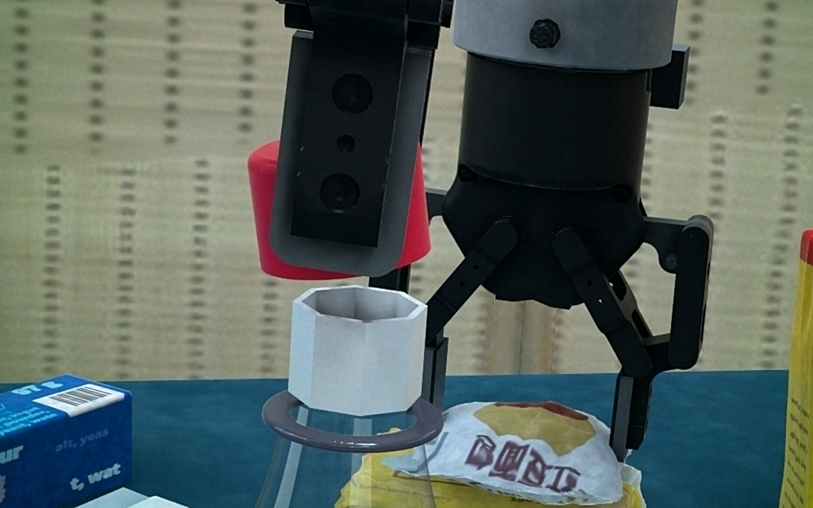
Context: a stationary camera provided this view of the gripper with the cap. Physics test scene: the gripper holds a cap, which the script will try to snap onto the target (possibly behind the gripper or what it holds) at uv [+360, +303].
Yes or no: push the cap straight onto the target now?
No. Tilt the cap's tail end 10° right, pivoting on its bottom. Move the cap 3 mm right and 14 mm to the far side. Then push it straight on.
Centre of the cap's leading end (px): (345, 255)
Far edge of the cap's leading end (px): (347, 234)
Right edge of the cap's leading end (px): (431, 246)
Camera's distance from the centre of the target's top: 32.5 cm
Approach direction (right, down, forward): [-0.07, 0.97, 0.25]
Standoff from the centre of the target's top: 12 mm
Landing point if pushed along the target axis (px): (341, 323)
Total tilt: 10°
